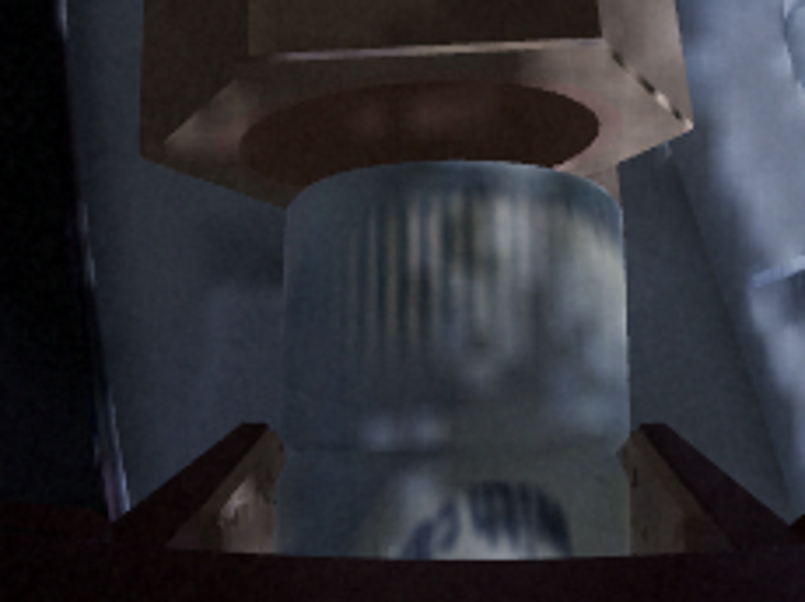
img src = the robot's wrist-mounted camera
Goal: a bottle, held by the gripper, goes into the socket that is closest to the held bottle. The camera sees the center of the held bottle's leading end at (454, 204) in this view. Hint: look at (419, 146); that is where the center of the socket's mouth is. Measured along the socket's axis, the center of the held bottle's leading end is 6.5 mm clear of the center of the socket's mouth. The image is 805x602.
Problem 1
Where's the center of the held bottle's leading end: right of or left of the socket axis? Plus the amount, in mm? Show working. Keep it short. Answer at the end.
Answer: Leading end at (454, 204), socket at (419, 146)
Gap along the axis ≈ 6.5 mm
Pushed straight in, it lands at (450, 155)
Its miss has a component of 30.2 px right
Scale that way ≈ 7.9 px/mm
Offset = 30.2 / 7.9 = 3.8 mm
Answer: right, 3.8 mm

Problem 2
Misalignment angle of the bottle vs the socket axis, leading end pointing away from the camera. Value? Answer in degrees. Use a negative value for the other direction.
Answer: 0

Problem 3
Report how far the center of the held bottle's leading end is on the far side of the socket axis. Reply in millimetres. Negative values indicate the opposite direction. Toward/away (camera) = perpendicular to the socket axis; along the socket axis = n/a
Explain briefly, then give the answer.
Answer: Leading end at (454, 204), socket at (419, 146)
Gap along the axis ≈ 6.5 mm
Pushed straight in, it lands at (450, 155)
Its miss has a component of 10.9 px away from the camera
Scale that way ≈ 2.36 px/mm
Offset = 10.9 / 2.36 = 4.6 mm
Answer: 4.6

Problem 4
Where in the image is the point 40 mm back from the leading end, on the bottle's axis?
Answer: (452, 523)

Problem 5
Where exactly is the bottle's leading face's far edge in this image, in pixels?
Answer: (454, 240)

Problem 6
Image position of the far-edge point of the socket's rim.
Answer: (425, 194)

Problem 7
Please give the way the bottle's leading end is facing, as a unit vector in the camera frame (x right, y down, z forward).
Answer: [0.01, -0.92, 0.39]

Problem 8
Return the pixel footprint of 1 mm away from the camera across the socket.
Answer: 2.4

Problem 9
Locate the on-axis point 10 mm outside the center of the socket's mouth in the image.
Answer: (424, 224)

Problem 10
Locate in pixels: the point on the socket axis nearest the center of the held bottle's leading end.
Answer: (423, 197)
